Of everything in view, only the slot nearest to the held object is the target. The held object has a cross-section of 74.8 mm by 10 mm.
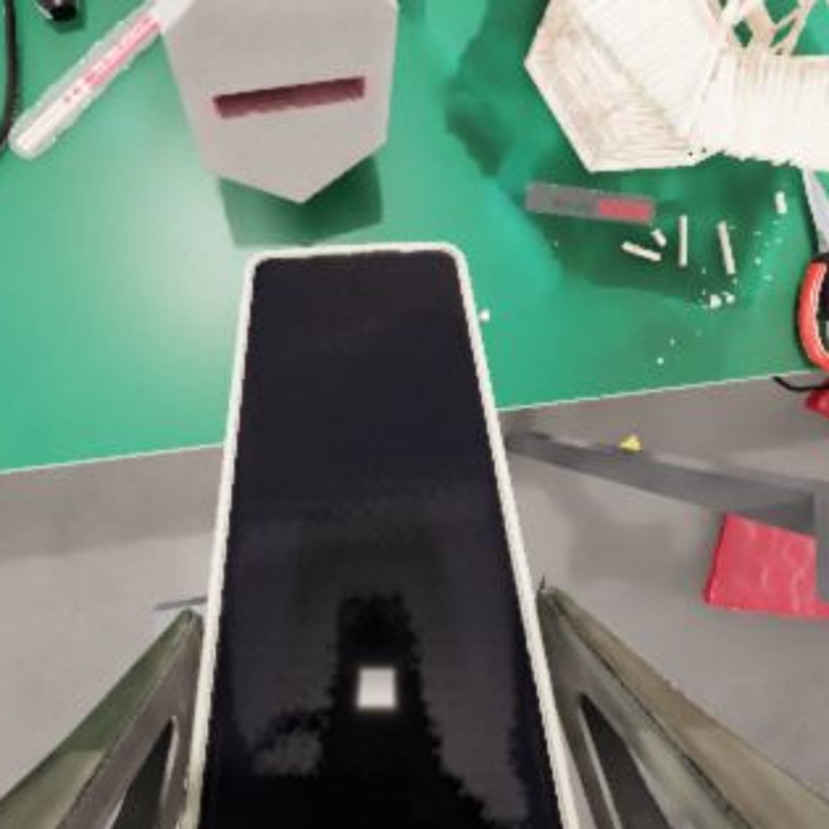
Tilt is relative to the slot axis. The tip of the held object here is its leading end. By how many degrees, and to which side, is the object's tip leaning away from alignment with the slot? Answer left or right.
12.3 degrees, right
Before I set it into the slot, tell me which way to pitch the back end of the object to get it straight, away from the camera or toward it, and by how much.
Away from the camera by 5.6°
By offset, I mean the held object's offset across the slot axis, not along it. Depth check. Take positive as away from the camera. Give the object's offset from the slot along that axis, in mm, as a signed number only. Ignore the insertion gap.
-13.2
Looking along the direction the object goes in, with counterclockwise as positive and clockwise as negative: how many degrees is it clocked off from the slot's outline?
2.9°
